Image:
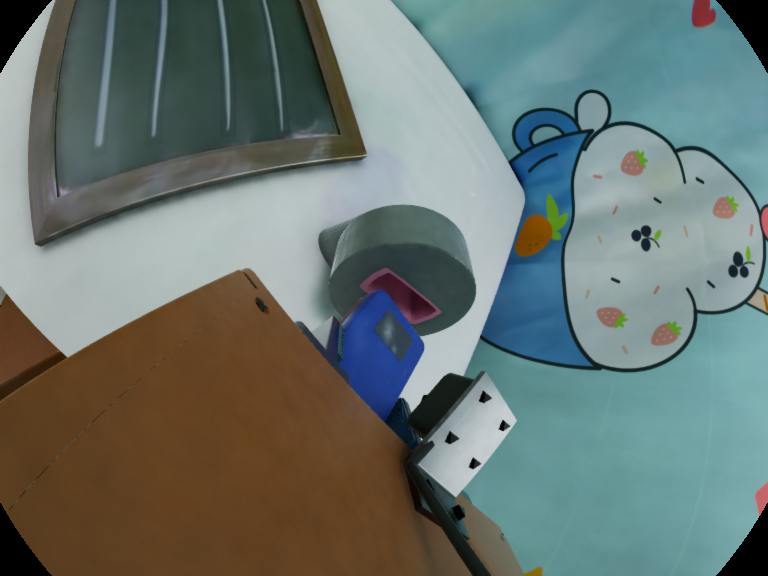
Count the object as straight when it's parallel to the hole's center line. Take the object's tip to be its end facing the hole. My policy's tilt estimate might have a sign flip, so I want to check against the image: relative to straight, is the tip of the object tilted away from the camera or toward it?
The tip is tilted away from the camera.
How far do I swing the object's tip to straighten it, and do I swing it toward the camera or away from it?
12°, toward the camera
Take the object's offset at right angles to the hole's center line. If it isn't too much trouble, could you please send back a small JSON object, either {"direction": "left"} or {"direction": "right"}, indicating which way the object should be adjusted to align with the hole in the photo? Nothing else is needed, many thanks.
{"direction": "right"}
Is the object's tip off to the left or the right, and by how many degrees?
The right, 24°
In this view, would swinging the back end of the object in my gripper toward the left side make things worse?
Yes
